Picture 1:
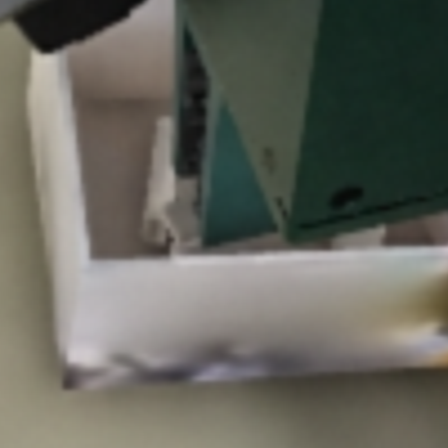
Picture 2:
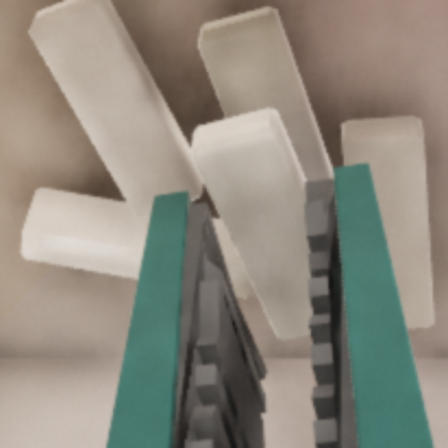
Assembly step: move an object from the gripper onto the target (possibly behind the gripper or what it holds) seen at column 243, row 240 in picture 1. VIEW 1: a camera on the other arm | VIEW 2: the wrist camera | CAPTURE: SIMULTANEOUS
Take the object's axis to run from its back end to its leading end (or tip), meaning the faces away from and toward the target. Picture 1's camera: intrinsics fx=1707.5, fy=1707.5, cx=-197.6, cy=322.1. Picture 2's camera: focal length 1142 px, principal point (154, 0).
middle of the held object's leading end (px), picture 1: (235, 212)
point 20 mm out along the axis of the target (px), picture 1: (258, 186)
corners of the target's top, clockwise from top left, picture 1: (170, 239), (298, 207), (317, 241), (188, 273)
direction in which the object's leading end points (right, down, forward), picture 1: [0.13, 0.55, 0.82]
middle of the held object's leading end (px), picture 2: (277, 213)
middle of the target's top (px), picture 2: (273, 137)
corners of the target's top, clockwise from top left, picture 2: (194, 43), (275, 21), (347, 226), (271, 242)
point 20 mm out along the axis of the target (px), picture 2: (270, 233)
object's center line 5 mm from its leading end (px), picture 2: (277, 242)
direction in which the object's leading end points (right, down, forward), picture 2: [0.09, -0.52, 0.85]
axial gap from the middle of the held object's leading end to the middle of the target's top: 11 mm
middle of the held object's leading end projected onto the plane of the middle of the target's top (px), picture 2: (278, 161)
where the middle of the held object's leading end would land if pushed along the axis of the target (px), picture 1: (228, 242)

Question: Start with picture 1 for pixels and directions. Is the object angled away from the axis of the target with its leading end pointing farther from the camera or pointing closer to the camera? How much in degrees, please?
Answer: farther, 2 degrees

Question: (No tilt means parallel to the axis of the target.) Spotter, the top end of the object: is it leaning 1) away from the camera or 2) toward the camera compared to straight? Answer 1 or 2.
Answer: 2

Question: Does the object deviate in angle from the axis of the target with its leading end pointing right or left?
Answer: right

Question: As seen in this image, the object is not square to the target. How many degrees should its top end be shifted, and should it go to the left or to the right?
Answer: 4 degrees, to the right

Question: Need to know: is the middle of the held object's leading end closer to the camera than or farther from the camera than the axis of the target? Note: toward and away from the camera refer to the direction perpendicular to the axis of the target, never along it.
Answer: closer

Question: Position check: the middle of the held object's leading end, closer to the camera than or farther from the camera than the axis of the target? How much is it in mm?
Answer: closer, 2 mm

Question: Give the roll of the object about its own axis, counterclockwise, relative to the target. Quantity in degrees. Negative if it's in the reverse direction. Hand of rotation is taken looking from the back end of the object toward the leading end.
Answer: 1

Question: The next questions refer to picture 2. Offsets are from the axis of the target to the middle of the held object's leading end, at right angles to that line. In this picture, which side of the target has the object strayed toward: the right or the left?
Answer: It has strayed toward the right.

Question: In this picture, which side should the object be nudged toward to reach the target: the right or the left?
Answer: It should be nudged toward the left.

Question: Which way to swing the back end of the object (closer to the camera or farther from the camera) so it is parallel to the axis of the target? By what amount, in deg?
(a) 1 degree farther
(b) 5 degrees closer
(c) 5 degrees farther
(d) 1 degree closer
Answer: b

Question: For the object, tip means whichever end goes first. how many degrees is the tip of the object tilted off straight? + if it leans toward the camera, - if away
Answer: +5°
